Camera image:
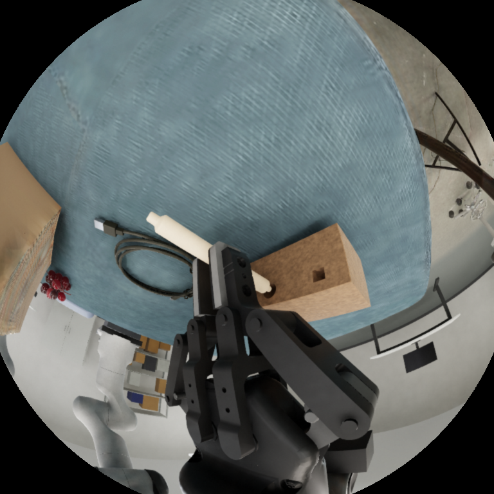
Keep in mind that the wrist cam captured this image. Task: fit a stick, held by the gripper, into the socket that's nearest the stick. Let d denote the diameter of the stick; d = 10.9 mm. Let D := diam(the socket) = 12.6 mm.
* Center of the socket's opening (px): (269, 290)
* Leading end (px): (269, 289)
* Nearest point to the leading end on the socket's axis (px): (268, 289)
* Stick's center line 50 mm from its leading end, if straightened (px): (217, 260)
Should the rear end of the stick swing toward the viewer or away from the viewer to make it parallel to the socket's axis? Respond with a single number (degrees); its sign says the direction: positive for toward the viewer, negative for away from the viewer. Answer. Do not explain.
0
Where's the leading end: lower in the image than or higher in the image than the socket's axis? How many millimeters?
Higher, 0.9 mm
